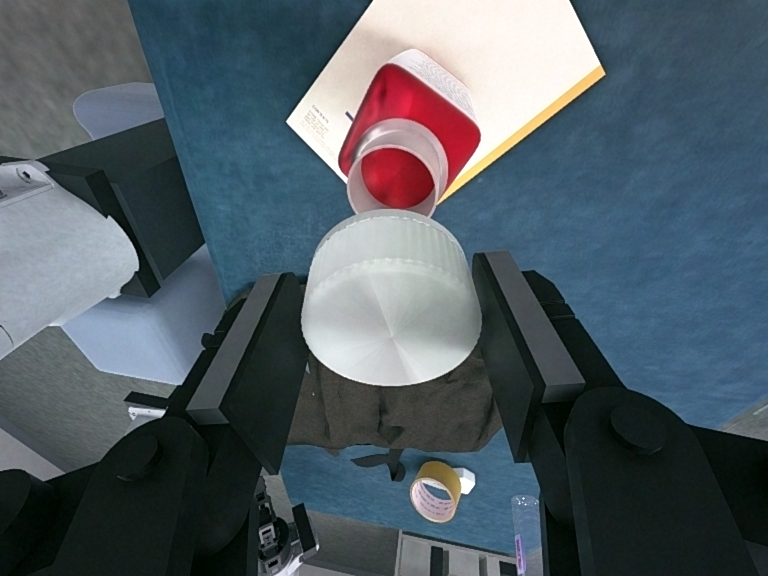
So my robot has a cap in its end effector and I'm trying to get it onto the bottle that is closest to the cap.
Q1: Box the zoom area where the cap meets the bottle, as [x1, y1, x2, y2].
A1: [270, 100, 580, 410]
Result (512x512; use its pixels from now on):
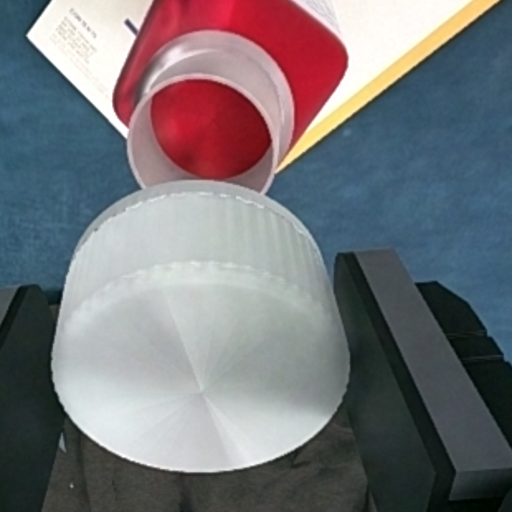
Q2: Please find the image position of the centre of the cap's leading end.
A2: [197, 297]
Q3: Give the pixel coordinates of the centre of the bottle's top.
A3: [201, 154]
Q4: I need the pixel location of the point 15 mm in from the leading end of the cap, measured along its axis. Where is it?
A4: [199, 364]
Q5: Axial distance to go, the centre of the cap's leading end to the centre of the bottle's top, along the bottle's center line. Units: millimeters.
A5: 47.0 mm
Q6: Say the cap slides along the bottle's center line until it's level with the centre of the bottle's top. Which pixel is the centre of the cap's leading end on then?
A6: [228, 171]
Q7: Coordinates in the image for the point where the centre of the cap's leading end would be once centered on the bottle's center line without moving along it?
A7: [157, 274]
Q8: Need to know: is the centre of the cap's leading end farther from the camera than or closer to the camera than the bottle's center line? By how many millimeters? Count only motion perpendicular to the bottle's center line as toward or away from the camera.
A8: farther, 1.9 mm
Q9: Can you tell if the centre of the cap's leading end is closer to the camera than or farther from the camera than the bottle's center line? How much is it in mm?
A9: farther, 1.9 mm
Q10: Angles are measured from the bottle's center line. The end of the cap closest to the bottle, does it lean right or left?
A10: It leans left.
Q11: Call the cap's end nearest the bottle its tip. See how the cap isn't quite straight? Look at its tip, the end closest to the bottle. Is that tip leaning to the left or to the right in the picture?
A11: Left
